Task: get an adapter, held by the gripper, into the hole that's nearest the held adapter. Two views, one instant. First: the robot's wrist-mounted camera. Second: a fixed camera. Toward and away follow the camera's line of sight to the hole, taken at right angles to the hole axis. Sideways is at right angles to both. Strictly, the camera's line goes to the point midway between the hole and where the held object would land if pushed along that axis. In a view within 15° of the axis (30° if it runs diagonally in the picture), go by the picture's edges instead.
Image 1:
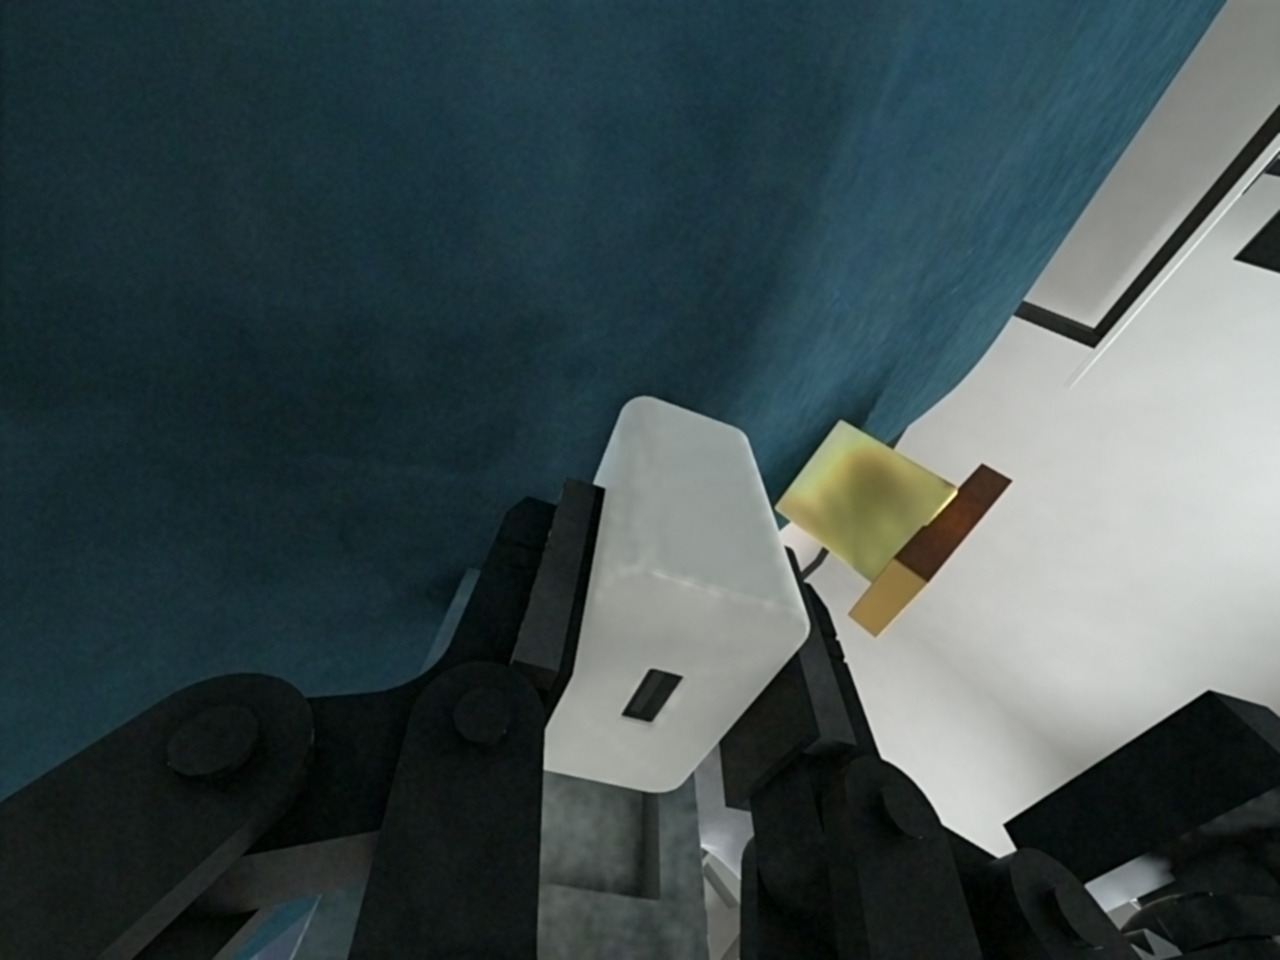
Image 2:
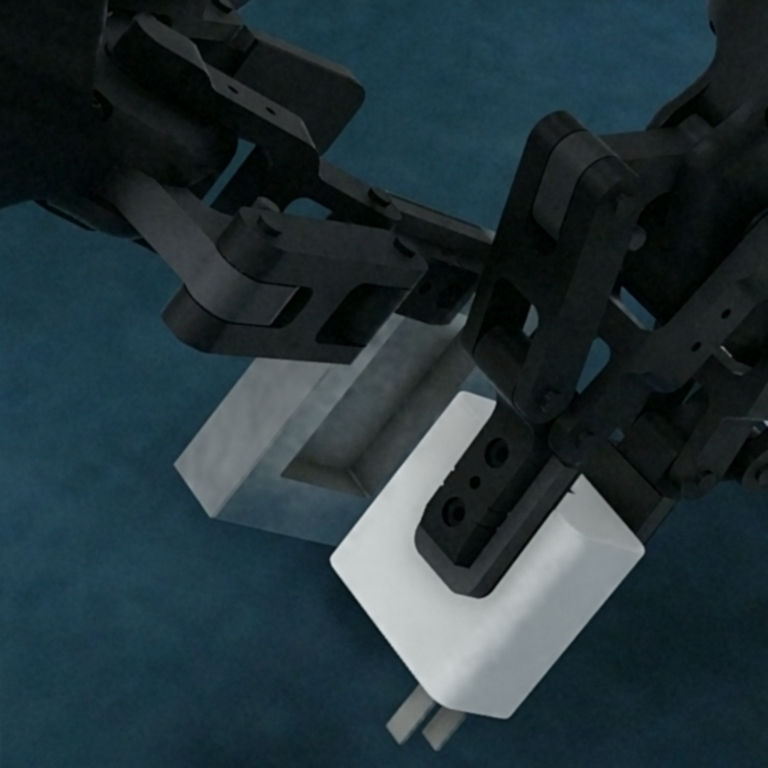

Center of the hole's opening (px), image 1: [590, 740]
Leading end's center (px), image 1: [607, 659]
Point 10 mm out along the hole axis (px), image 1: [604, 716]
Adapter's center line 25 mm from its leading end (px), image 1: [649, 581]
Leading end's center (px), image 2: [425, 481]
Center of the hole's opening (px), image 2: [393, 402]
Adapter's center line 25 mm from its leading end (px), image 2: [484, 554]
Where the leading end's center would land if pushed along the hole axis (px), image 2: [383, 426]
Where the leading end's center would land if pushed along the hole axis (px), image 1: [581, 710]
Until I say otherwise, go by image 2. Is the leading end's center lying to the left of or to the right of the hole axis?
Left
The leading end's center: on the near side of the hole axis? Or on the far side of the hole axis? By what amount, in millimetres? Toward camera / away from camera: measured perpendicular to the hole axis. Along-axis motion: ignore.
5.3 mm to the far side
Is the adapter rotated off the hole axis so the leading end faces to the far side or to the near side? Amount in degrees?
1° to the far side
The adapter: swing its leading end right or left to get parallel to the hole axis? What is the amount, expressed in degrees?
1° right
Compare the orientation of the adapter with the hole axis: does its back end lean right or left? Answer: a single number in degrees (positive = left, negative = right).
-1
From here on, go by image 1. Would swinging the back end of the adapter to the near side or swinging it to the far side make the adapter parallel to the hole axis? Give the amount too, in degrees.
1° to the far side
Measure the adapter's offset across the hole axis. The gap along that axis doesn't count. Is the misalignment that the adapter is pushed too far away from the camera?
Yes
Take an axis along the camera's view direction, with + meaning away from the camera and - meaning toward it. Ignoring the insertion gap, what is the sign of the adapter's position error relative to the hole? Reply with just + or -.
+
